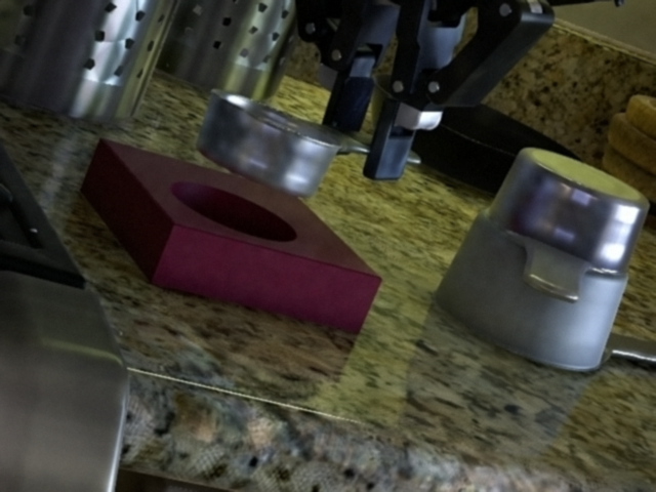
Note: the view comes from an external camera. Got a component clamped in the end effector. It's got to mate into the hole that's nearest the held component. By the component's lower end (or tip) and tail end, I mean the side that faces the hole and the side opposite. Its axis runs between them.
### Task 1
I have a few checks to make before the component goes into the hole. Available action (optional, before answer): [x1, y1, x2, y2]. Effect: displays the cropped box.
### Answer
[120, 60, 330, 270]
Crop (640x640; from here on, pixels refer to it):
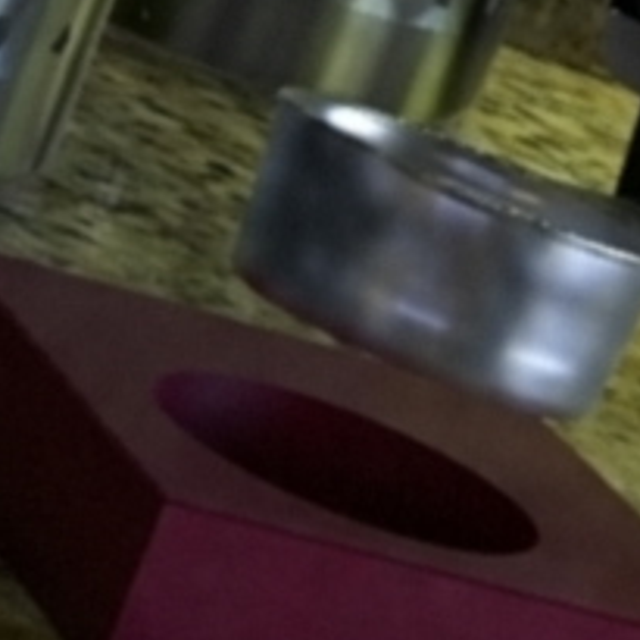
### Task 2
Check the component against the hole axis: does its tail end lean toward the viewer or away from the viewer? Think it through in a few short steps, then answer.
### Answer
Lower end at [406, 345]
20 mm back along its center line: [463, 212]
If it were straight, that would be at [460, 213]
The difference has a component of 2.5 px away from the viewer
At about 1.41 px/mm, that's 2.5 / 1.41 = 1.8 mm
Its tail end leans asin(1.8 / 20) = 5° that way, so its lower end points toward the viewer
Answer: Away
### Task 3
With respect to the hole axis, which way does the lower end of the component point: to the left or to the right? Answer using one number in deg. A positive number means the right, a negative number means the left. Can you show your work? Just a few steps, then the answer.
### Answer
Lower end at [406, 345]
20 mm back along its center line: [463, 212]
If it were straight, that would be at [460, 213]
The difference has a component of 2.4 px to the right
At about 7.3 px/mm, that's 2.4 / 7.3 = 0.3 mm
Its tail end leans asin(0.3 / 20) = 1° that way, so its lower end points to the left
Answer: -1
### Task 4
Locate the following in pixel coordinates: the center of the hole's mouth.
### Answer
[346, 461]
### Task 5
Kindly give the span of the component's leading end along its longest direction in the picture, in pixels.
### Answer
388
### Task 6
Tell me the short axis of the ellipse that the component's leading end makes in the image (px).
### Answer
50
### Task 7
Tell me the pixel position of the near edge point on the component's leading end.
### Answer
[397, 369]
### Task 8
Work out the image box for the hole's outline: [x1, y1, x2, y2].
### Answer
[153, 371, 538, 554]
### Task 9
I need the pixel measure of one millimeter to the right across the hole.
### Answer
7.3
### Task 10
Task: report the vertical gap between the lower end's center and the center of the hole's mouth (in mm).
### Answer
17.5
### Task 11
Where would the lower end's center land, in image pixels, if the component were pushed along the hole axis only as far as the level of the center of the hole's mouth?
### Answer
[360, 460]
